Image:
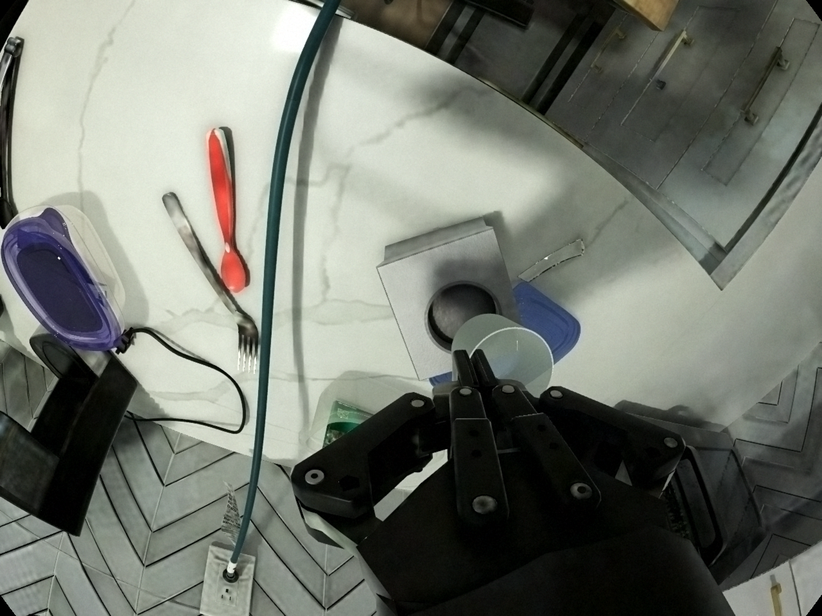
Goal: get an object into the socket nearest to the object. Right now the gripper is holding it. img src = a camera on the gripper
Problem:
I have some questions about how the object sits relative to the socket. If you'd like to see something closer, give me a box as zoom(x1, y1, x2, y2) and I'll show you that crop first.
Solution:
zoom(380, 230, 570, 420)
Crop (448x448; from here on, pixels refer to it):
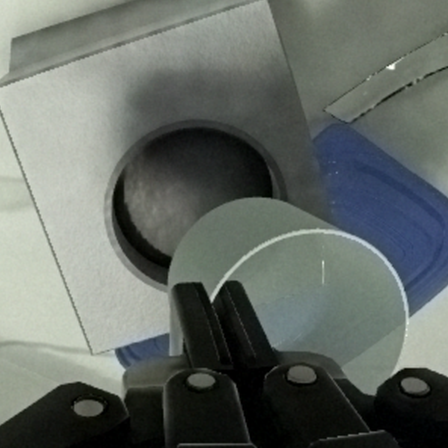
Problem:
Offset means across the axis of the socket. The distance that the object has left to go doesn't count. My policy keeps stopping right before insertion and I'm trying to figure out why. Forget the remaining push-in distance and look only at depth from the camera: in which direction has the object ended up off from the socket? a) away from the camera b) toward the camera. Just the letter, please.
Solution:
a
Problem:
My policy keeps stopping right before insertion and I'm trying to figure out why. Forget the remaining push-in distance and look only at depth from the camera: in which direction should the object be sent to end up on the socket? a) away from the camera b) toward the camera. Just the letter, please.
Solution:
b
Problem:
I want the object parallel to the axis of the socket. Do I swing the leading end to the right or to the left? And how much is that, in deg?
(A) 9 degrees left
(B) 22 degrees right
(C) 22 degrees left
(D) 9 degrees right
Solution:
D
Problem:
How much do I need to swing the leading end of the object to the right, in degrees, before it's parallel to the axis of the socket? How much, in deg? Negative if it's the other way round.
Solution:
+9
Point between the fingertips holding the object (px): x=203, y=322
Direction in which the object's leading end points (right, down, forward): [-0.05, -0.15, 0.99]
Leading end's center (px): x=250, y=280
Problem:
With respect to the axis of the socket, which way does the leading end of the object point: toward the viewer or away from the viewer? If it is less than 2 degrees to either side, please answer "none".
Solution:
Away
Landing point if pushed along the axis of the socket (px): x=243, y=261
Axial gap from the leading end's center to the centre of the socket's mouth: 14.1 mm
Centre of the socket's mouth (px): x=196, y=211
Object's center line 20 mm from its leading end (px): x=271, y=301
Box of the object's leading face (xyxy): [167, 197, 328, 358]
